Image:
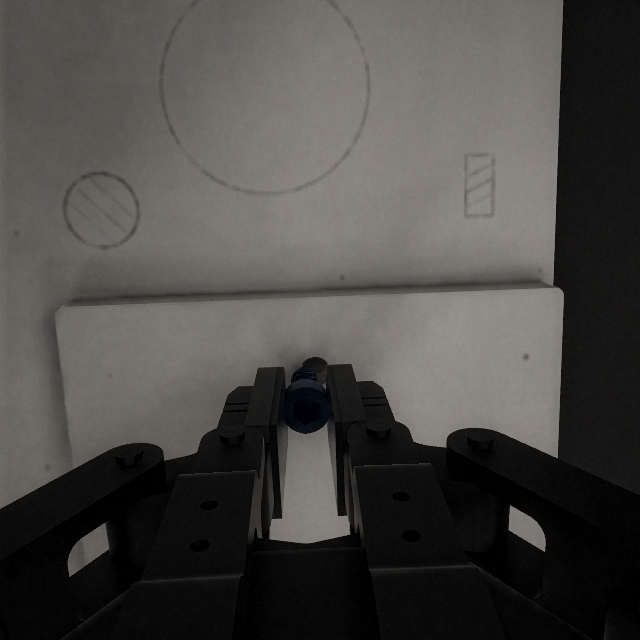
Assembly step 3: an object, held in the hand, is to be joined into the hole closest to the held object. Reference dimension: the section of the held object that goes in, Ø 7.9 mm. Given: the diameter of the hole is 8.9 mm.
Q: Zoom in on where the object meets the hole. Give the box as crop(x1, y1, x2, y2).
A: crop(260, 330, 360, 430)
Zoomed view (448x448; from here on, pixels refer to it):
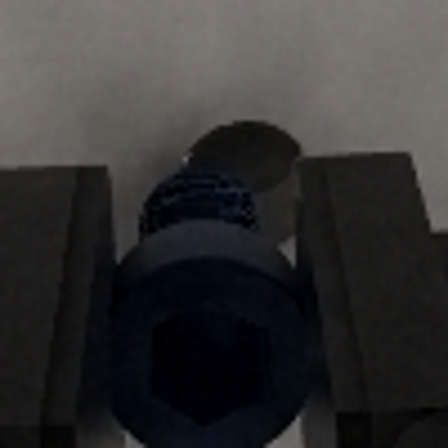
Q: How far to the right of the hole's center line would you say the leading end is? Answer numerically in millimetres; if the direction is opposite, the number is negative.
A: -3.3
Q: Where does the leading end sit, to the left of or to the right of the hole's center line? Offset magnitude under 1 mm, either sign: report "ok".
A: left
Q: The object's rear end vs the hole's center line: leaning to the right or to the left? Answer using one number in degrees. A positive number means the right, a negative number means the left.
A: +1
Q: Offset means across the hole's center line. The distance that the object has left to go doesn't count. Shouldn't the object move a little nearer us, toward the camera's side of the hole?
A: Yes
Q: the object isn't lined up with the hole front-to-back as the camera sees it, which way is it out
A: back, away from the camera
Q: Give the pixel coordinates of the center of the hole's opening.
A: (247, 187)
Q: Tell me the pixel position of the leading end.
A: (199, 223)
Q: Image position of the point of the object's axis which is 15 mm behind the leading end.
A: (202, 293)
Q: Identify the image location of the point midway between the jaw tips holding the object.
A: (208, 364)
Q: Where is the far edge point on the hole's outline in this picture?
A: (250, 252)
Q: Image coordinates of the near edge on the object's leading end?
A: (196, 165)
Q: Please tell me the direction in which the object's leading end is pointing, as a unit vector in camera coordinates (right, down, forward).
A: [-0.04, -0.18, 0.98]
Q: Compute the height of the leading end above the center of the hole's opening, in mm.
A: 2.6
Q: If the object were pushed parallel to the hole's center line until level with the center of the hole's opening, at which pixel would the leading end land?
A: (199, 213)
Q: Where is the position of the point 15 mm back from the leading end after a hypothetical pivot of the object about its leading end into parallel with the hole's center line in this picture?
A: (200, 292)
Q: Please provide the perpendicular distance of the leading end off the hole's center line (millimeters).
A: 3.7
